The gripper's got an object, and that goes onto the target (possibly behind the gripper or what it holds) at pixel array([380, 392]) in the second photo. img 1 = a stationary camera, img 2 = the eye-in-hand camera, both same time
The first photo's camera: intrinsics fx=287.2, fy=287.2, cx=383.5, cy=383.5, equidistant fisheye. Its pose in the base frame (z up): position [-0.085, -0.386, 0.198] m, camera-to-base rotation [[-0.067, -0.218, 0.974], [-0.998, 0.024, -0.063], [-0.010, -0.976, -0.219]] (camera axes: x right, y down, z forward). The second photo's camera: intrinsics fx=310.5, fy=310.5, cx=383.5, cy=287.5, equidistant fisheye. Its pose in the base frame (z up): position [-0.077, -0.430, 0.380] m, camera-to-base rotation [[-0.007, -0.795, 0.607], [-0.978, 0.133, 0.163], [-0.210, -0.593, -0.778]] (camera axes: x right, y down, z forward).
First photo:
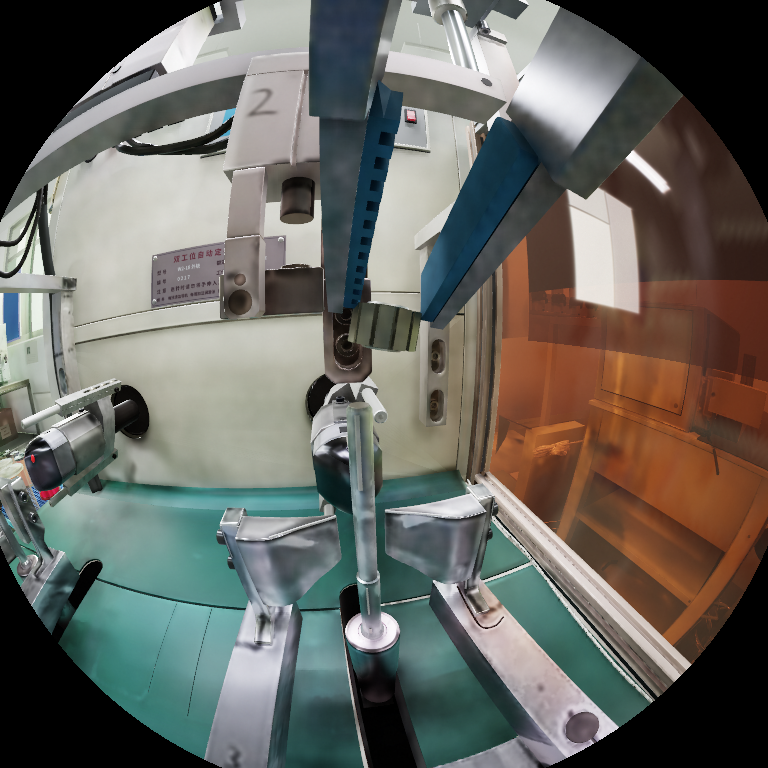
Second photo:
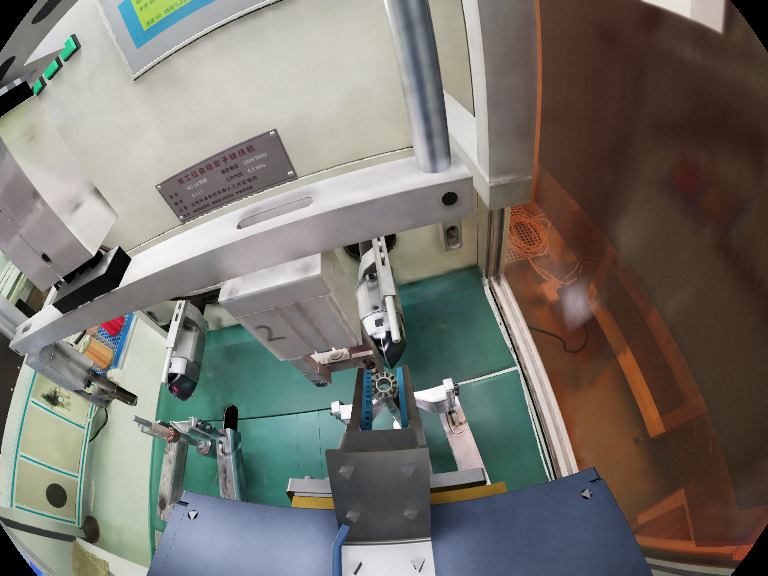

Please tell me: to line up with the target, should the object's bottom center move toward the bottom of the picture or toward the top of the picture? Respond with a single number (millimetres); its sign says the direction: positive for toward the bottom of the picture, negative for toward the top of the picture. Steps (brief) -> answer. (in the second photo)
Bottom at (384, 390), target at (380, 392)
Gap along the axis ≈ 15.8 mm
Pushed straight on, it lands at (389, 397)
Its miss has a component of 5.3 px toward the bottom of the picture
Scale that way ≈ 1.34 px/mm
Offset = 5.3 / 1.34 = 4.0 mm
=> -4.0
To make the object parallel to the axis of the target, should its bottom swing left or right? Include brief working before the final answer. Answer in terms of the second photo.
Bottom at (384, 390)
10 mm back along its center line: (384, 385)
If it were straight, that would be at (381, 385)
The difference has a component of 2.7 px right
At about 1.58 px/mm, that's 2.7 / 1.58 = 1.7 mm
Its tail end leans asin(1.7 / 10) = 10° that way, so its bottom points left
=> right
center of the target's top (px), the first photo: (359, 404)
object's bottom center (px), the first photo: (381, 348)
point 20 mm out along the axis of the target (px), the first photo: (357, 332)
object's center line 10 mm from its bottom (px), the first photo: (387, 310)
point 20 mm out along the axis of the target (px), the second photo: (374, 383)
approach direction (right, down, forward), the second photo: [0.21, 0.59, 0.78]
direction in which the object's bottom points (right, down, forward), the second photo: [0.04, 0.61, 0.79]
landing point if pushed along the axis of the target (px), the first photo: (381, 408)
